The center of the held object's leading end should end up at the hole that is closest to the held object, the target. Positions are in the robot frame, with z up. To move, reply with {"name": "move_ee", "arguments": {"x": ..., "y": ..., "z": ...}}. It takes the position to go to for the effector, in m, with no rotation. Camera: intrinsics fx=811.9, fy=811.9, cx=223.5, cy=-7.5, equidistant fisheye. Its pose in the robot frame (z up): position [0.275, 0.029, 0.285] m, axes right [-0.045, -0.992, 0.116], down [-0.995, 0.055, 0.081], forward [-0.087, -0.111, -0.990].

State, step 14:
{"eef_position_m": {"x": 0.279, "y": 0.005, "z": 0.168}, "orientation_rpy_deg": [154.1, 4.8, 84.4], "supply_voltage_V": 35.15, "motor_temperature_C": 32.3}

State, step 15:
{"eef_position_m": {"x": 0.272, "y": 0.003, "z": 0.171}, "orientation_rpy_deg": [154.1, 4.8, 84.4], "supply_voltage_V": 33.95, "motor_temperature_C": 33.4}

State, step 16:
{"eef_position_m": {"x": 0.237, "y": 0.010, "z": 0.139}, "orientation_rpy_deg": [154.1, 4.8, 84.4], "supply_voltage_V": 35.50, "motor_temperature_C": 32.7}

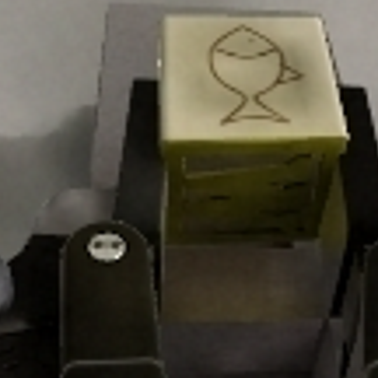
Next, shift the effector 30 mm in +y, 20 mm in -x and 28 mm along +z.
{"name": "move_ee", "arguments": {"x": 0.217, "y": 0.040, "z": 0.167}}
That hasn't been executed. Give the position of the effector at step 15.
{"x": 0.272, "y": 0.003, "z": 0.171}
